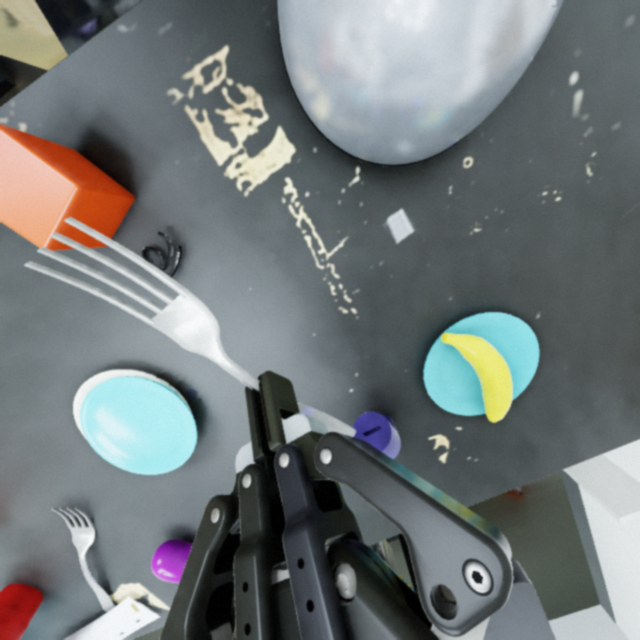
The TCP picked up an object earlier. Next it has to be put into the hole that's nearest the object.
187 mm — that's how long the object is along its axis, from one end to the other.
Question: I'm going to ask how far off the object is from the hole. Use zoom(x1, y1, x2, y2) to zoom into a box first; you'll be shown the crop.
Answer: zoom(290, 380, 400, 490)
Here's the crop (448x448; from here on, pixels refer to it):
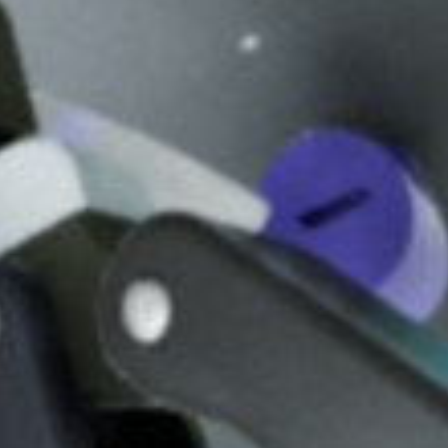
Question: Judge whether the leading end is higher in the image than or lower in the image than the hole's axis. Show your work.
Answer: Leading end at (244, 233), hole at (330, 210)
Gap along the axis ≈ 19.4 mm
Pushed straight in, it lands at (278, 257)
Its miss has a component of 40.2 px toward the bottom of the picture
Scale that way ≈ 5.6 px/mm
Offset = 40.2 / 5.6 = 7.2 mm
So: Lower
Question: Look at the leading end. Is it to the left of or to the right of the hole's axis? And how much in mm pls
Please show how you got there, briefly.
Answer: Leading end at (244, 233), hole at (330, 210)
Gap along the axis ≈ 19.4 mm
Pushed straight in, it lands at (278, 257)
Its miss has a component of 55.5 px to the left
Scale that way ≈ 5.08 px/mm
Offset = 55.5 / 5.08 = 10.9 mm
So: Left, 10.9 mm
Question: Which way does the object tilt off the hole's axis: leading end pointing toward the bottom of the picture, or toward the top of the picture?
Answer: Down
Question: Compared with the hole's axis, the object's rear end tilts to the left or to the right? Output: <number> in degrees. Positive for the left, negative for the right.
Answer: 10
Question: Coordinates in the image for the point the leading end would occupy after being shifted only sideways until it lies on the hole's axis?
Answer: (299, 183)
